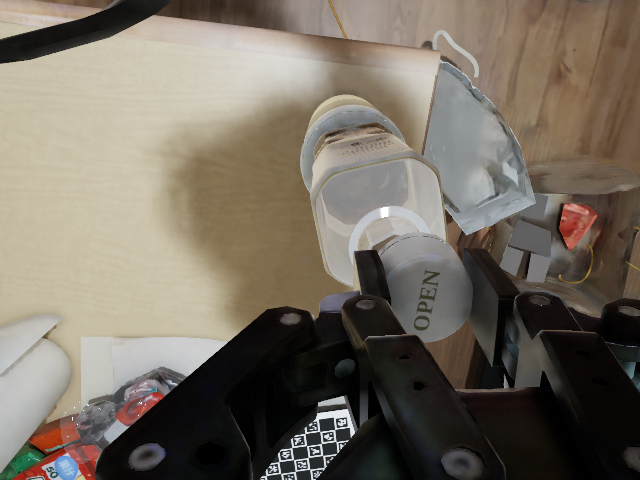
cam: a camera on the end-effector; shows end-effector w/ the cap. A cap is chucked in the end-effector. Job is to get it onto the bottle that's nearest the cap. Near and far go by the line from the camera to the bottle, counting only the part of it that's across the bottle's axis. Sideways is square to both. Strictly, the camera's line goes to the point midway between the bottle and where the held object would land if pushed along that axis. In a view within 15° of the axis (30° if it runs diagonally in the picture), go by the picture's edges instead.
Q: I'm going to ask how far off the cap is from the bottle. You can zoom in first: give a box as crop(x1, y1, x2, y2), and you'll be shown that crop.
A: crop(330, 160, 510, 340)
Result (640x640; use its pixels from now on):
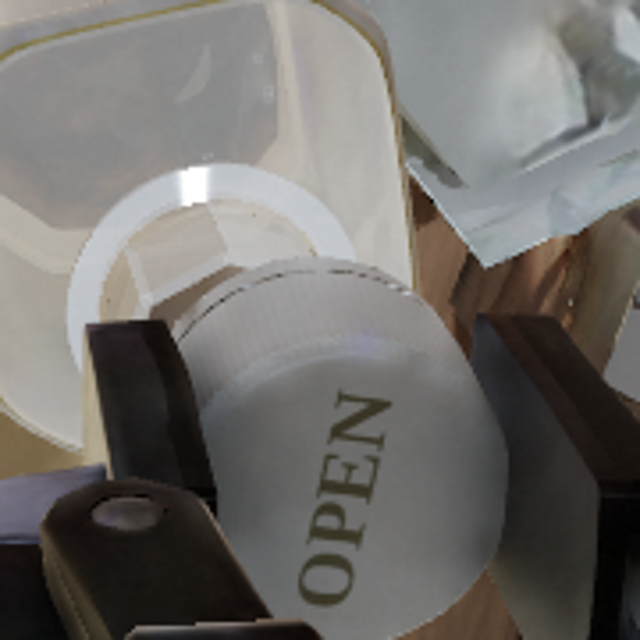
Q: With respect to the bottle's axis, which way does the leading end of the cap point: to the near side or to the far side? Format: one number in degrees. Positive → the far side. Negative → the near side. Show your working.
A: If it were straight, the cap would be seen about 24° from end-on
It's seen about 23° from end-on
Its tail end leans 24 - 23 = 1° to the near side, so its leading end points to the far side
=> 1
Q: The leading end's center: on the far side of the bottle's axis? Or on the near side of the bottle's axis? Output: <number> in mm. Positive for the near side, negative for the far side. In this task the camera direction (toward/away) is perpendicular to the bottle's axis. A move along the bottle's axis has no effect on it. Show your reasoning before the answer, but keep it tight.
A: Leading end at (303, 409), bottle at (241, 372)
Gap along the axis ≈ 6.5 mm
Pushed straight on, it lands at (292, 385)
Its miss has a component of 32.4 px to the far side
Scale that way ≈ 9.25 px/mm
Offset = 32.4 / 9.25 = 3.5 mm
=> -3.5
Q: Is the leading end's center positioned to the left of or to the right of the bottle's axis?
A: right
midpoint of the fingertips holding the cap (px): (313, 416)
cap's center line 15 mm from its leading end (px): (331, 470)
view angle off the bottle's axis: 22°
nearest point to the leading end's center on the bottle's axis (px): (250, 395)
